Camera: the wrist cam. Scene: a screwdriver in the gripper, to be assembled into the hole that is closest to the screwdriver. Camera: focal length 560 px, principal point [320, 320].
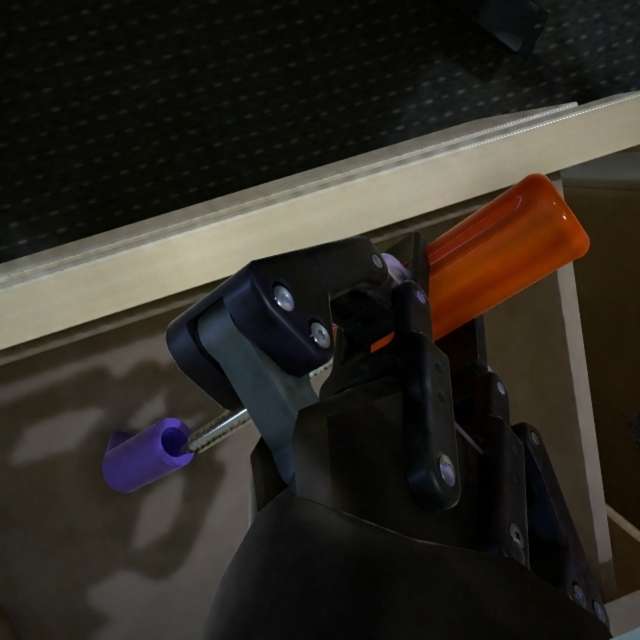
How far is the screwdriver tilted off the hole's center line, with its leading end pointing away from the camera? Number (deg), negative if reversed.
-6
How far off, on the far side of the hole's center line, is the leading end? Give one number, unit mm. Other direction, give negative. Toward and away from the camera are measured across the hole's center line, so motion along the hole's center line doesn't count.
-5
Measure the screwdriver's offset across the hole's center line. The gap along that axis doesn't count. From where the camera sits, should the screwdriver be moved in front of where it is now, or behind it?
behind
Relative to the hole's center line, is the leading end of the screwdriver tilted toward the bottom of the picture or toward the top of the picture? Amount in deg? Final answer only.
down, 4°
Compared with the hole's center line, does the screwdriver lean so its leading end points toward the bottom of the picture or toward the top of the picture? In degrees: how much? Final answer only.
down, 4°
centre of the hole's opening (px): [174, 441]
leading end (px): [180, 453]
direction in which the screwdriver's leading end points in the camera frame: [-0.74, 0.51, 0.44]
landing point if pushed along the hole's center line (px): [171, 458]
